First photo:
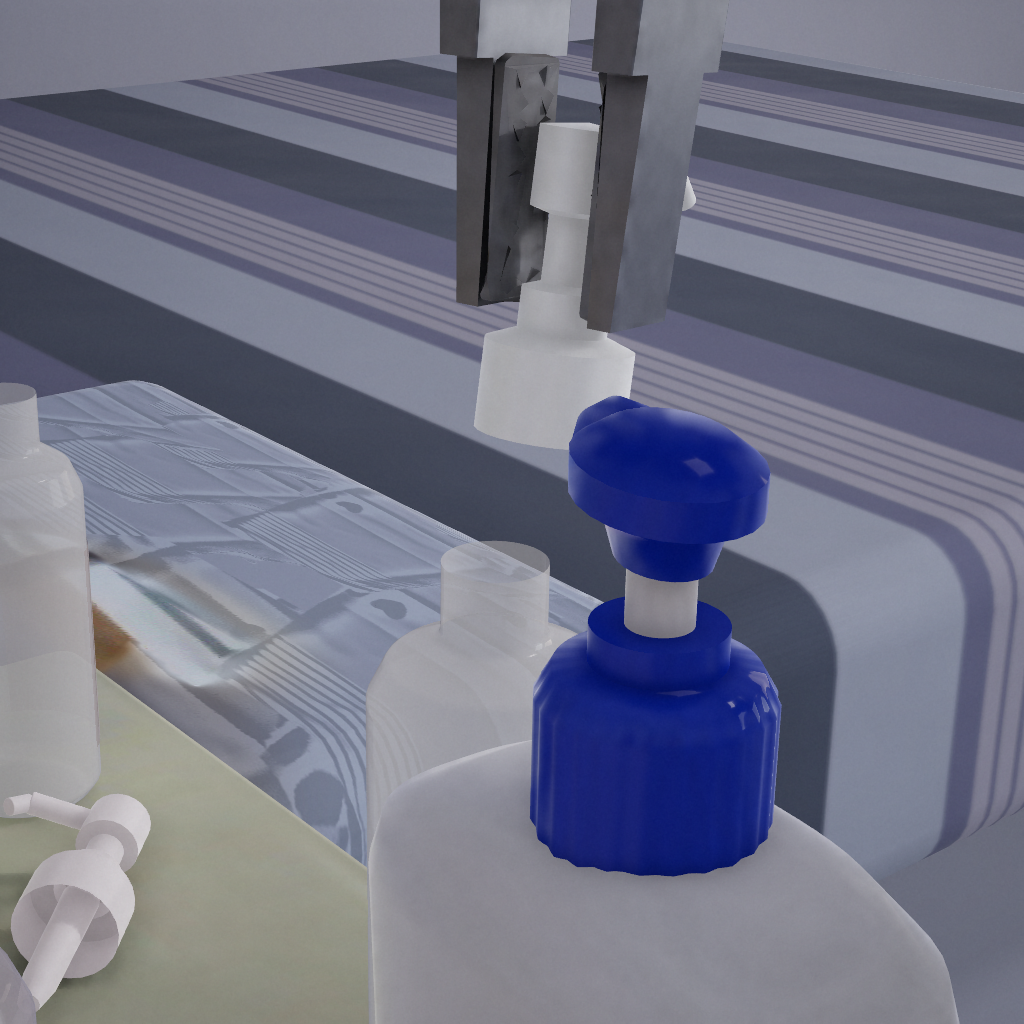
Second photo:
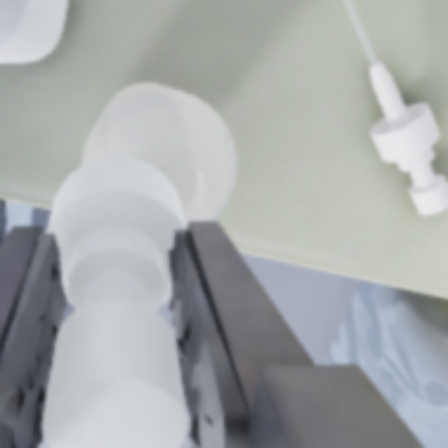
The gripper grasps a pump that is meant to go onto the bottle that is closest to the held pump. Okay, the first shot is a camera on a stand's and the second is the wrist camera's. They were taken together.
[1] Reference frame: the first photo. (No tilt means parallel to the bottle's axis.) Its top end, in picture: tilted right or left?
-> right
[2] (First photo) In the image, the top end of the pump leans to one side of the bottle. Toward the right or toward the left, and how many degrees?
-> Toward the right, 8°
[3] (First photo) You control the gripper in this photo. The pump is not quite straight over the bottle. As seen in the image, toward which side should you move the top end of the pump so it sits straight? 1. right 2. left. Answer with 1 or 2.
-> 2
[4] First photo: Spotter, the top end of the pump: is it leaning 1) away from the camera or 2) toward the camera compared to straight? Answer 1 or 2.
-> 1
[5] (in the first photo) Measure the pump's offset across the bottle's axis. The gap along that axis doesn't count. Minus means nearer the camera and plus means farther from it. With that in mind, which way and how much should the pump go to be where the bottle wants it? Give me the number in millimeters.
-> +8 mm
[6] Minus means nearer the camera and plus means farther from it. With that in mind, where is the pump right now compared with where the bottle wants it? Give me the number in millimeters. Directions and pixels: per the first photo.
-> -8 mm
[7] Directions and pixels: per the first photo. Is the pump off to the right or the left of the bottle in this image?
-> The right
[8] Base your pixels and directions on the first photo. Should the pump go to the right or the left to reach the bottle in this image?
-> The left
